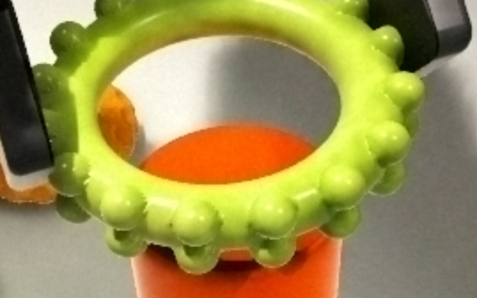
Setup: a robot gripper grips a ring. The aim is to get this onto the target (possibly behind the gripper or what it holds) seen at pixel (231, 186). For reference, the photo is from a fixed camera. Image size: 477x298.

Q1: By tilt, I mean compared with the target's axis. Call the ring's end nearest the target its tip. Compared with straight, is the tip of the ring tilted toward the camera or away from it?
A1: The tip is tilted 4.4° away from the camera.

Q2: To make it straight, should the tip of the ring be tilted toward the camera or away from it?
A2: The tip should be tilted 4.4° toward the camera.

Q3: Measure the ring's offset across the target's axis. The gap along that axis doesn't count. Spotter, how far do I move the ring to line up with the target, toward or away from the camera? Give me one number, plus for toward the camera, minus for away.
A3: +4.5 mm

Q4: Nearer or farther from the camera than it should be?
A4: farther

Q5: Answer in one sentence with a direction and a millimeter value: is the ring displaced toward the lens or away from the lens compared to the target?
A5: It is displaced 4.5 mm away from the lens.

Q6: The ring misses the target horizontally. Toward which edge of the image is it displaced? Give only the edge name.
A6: left

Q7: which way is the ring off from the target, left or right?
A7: left
